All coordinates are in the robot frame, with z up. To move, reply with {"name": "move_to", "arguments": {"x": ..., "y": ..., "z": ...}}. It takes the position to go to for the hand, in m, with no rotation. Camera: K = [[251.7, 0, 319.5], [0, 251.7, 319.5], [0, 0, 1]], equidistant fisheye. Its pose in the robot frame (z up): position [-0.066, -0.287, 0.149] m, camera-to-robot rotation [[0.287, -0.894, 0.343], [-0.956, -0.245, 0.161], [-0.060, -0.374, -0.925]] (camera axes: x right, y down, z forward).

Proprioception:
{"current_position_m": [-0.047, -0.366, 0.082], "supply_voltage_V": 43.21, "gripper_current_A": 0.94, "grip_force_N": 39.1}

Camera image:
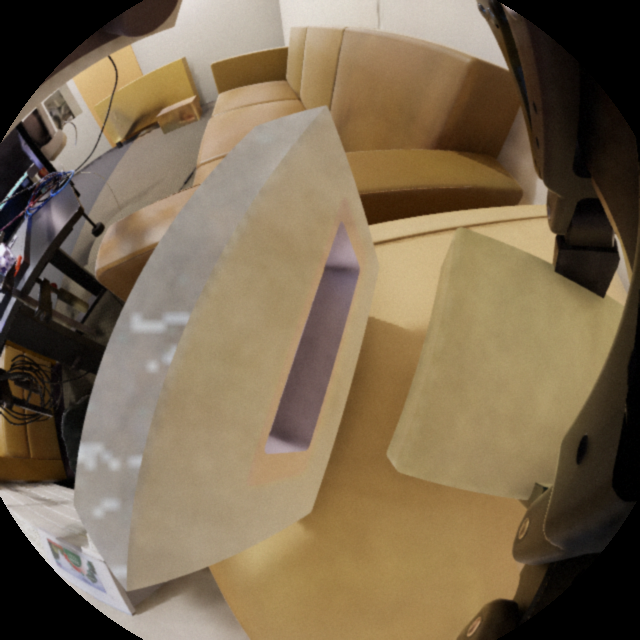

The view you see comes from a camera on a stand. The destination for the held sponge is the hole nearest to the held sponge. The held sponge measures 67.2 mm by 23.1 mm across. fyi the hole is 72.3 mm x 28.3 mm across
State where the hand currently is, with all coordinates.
[-0.047, -0.366, 0.082]

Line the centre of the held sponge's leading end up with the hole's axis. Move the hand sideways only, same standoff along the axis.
{"name": "move_to", "arguments": {"x": -0.050, "y": -0.367, "z": 0.080}}
